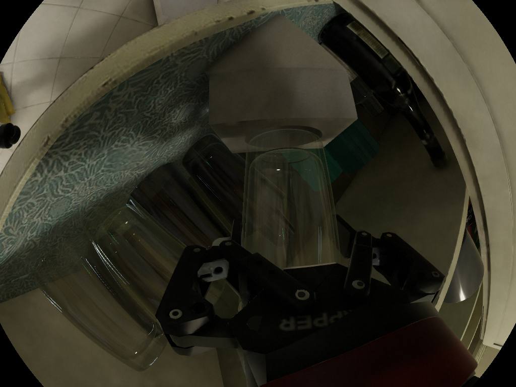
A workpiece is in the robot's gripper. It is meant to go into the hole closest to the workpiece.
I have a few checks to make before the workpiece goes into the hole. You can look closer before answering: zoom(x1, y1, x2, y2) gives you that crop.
zoom(160, 70, 390, 300)
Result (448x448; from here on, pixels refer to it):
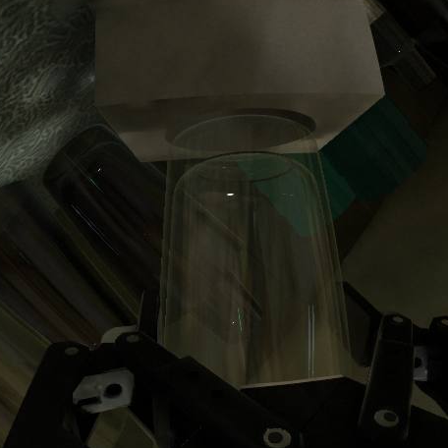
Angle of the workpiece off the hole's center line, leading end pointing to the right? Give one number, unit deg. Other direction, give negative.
0
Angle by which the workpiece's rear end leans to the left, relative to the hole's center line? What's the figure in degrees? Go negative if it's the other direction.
0
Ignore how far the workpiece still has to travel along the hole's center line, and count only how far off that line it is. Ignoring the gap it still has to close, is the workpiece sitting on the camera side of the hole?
Yes
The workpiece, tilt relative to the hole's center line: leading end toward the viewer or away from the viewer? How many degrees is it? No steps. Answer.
Away, 7°
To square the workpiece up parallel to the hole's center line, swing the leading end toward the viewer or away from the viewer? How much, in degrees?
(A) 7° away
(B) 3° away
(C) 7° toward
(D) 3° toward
C
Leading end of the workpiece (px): [241, 142]
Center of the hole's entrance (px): [240, 133]
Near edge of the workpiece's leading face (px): [238, 112]
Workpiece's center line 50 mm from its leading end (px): [249, 257]
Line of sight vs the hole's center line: 74°
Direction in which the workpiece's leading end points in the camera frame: [-0.04, -0.99, 0.12]
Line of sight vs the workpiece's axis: 69°
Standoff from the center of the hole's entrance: 5 mm
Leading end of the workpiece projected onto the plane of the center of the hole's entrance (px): [240, 130]
